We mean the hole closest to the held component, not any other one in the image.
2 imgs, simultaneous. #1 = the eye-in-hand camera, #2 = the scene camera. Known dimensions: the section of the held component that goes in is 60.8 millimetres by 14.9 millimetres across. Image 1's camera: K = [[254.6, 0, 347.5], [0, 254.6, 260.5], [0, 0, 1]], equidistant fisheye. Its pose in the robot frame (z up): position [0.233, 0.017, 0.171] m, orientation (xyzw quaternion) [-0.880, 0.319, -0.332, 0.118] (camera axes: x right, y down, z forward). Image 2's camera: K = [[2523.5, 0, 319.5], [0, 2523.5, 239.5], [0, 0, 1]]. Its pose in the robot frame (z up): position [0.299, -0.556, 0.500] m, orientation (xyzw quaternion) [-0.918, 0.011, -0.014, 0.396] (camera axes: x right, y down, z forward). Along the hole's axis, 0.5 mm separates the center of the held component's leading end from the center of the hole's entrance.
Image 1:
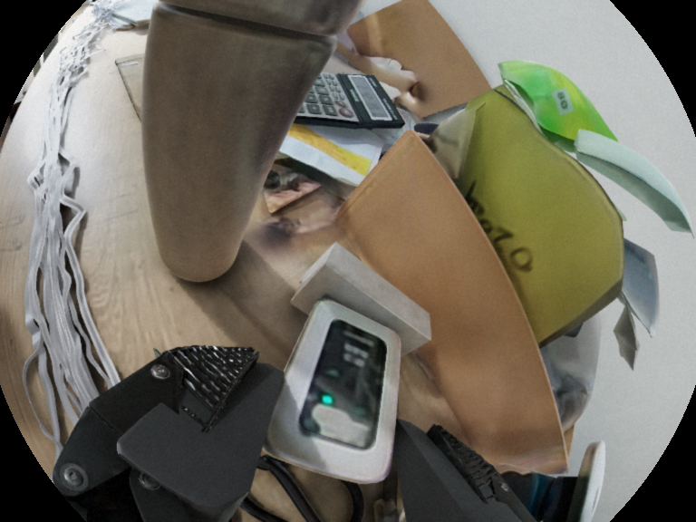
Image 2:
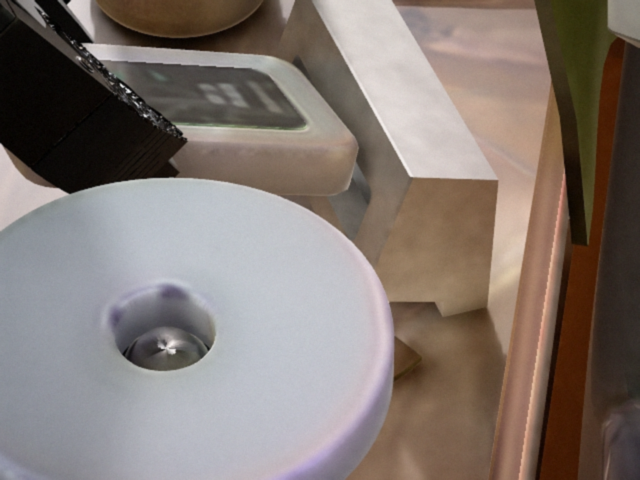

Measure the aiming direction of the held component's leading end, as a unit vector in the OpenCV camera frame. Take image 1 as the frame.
[0.19, -0.53, 0.83]
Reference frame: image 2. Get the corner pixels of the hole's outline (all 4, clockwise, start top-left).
[296, 51], [373, 194], [352, 246], [277, 102]
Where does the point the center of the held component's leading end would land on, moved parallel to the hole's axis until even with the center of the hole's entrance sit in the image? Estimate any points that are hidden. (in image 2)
[326, 124]
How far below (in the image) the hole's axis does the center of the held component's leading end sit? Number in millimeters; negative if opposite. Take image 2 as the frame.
-6.3
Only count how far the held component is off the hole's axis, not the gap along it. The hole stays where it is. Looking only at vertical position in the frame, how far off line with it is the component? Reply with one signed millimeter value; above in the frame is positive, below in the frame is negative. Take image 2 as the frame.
+6.3 mm
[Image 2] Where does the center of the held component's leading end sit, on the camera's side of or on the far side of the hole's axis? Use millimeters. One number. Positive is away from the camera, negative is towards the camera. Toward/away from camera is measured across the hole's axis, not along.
-0.9
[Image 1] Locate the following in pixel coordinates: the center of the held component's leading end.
[358, 320]
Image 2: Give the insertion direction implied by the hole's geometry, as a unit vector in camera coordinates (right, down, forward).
[0.89, 0.02, 0.45]
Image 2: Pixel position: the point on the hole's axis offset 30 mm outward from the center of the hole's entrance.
[227, 142]
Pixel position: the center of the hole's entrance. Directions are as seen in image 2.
[323, 146]
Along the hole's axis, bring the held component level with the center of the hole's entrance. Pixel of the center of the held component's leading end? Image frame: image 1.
[358, 319]
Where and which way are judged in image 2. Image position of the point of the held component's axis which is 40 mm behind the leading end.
[194, 117]
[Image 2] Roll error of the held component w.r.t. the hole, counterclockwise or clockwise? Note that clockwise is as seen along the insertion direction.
Counterclockwise
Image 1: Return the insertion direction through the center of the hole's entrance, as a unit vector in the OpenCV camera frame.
[0.18, -0.53, 0.83]
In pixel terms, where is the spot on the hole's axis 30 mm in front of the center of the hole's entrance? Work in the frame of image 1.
[348, 362]
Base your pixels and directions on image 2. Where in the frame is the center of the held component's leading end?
[324, 124]
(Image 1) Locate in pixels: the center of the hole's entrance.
[356, 325]
